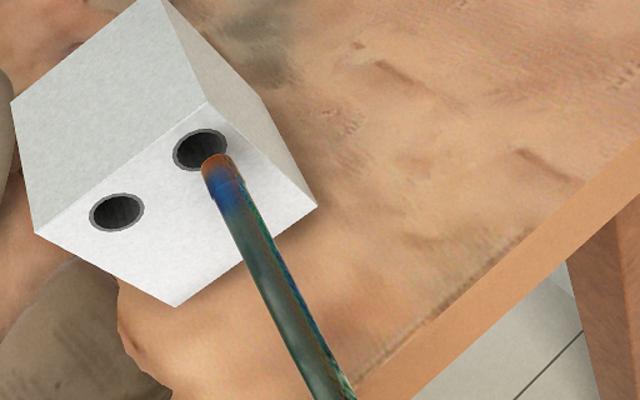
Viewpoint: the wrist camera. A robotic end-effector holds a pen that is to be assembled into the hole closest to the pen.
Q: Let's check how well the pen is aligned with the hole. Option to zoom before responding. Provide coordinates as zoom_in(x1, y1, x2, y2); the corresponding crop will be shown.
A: zoom_in(120, 80, 310, 270)
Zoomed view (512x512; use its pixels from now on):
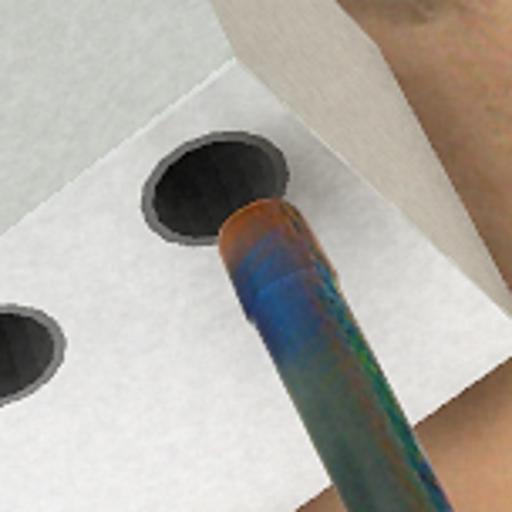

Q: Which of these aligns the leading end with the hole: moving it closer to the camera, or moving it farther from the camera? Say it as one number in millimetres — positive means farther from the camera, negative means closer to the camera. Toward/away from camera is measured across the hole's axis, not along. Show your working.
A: Leading end at (253, 217), hole at (215, 190)
Gap along the axis ≈ 7.6 mm
Pushed straight in, it lands at (229, 163)
Its miss has a component of 19.8 px closer to the camera
Scale that way ≈ 7.92 px/mm
Offset = 19.8 / 7.92 = 2.5 mm
Answer: 2.5

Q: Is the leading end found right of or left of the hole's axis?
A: Right

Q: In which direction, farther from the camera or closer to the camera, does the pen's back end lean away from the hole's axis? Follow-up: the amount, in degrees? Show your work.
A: If it were straight, the pen would be seen about 45° from end-on
It's seen about 60° from end-on
Its back end leans 60 - 45 = 15° farther from the camera, so its leading end points closer to the camera
Answer: 15 degrees farther

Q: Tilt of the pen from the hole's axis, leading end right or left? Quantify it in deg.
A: 3 degrees left

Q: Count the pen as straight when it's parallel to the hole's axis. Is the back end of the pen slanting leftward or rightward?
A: It slants rightward.

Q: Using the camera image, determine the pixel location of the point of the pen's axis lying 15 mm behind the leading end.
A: (322, 354)

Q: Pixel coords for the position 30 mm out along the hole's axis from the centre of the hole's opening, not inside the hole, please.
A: (315, 425)
